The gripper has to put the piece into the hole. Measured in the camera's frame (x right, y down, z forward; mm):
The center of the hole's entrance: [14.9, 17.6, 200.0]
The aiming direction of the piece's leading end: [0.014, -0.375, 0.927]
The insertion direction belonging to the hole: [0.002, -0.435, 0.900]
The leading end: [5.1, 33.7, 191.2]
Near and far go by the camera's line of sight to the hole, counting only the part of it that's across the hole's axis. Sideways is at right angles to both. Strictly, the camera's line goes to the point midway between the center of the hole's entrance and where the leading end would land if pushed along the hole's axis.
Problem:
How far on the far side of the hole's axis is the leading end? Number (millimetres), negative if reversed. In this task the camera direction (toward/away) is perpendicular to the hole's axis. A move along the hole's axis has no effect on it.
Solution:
+9.7

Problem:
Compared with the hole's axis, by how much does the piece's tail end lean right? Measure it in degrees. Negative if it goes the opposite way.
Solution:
0

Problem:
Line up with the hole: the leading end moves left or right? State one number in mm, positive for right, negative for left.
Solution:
+10.7

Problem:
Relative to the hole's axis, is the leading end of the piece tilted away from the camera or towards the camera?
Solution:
away
